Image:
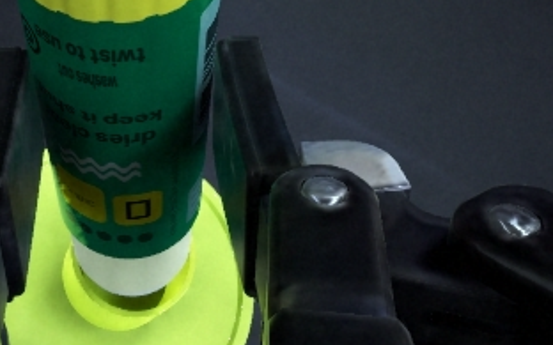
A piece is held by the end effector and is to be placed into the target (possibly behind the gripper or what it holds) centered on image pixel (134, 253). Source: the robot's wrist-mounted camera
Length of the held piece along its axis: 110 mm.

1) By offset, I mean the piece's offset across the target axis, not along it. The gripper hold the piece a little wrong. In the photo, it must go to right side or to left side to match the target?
Right side

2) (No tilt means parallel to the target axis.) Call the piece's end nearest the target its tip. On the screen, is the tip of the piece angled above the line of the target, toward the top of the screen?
No

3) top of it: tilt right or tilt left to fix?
right

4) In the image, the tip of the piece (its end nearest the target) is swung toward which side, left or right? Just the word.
right
